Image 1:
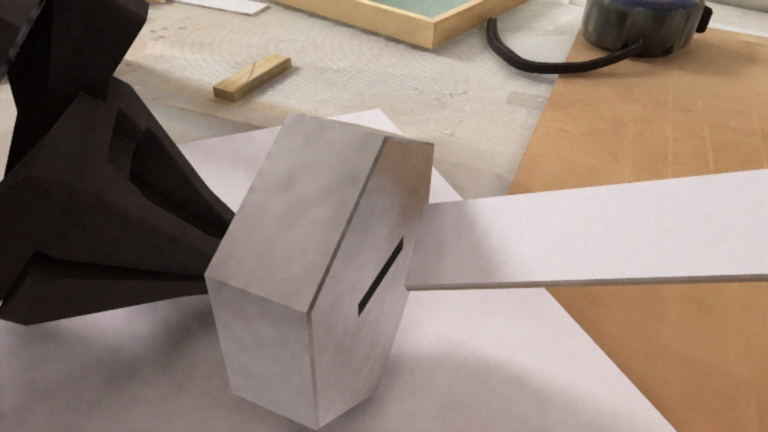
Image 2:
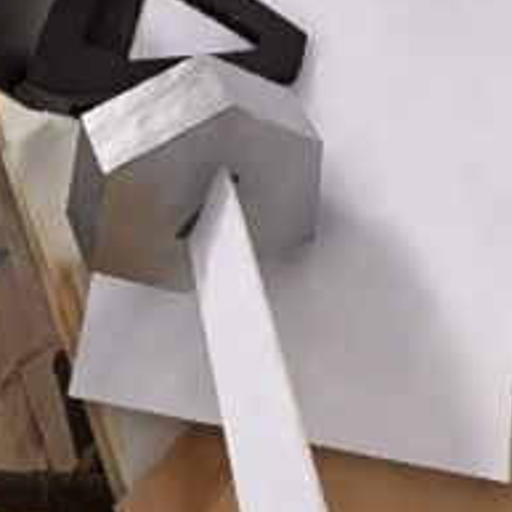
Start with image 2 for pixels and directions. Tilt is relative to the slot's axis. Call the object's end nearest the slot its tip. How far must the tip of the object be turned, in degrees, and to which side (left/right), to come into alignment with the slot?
7 degrees, left
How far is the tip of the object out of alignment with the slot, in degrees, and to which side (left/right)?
7 degrees, right
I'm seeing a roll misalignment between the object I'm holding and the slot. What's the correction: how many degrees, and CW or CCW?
15° CW
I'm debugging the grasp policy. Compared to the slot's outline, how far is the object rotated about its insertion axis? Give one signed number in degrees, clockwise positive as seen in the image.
-15°
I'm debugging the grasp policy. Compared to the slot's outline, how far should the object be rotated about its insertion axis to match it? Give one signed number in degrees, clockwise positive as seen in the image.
15°
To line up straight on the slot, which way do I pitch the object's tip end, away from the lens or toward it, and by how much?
Toward the lens, 21°
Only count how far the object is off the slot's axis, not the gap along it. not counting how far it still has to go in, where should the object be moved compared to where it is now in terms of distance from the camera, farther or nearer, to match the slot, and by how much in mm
farther, 8.9 mm
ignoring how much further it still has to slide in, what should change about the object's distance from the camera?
make it farther
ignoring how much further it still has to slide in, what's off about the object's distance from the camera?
it's too close
